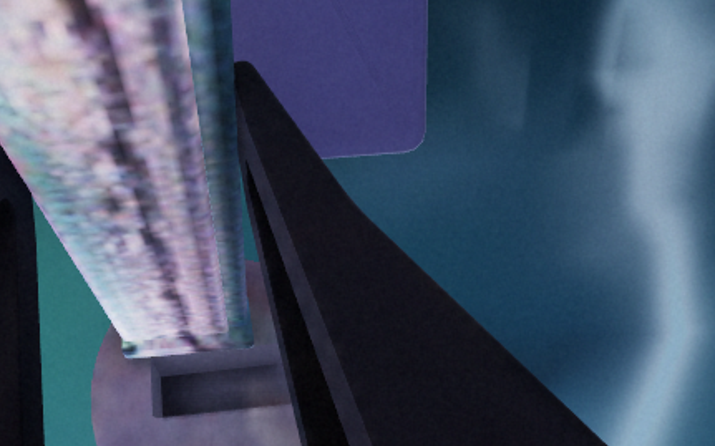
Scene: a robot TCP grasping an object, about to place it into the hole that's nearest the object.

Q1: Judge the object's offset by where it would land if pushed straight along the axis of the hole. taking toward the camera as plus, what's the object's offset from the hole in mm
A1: -16.5 mm
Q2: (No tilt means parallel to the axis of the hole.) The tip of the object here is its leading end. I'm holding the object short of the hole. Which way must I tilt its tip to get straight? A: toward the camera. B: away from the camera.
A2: A
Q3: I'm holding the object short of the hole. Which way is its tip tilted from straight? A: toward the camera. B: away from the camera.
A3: B
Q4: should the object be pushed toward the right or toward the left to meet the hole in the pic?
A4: toward the right
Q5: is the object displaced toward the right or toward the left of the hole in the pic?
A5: toward the left
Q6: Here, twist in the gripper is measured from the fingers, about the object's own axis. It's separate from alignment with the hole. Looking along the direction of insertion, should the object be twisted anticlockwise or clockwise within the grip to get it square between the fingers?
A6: anticlockwise
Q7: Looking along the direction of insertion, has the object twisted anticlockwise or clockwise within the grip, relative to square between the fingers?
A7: clockwise
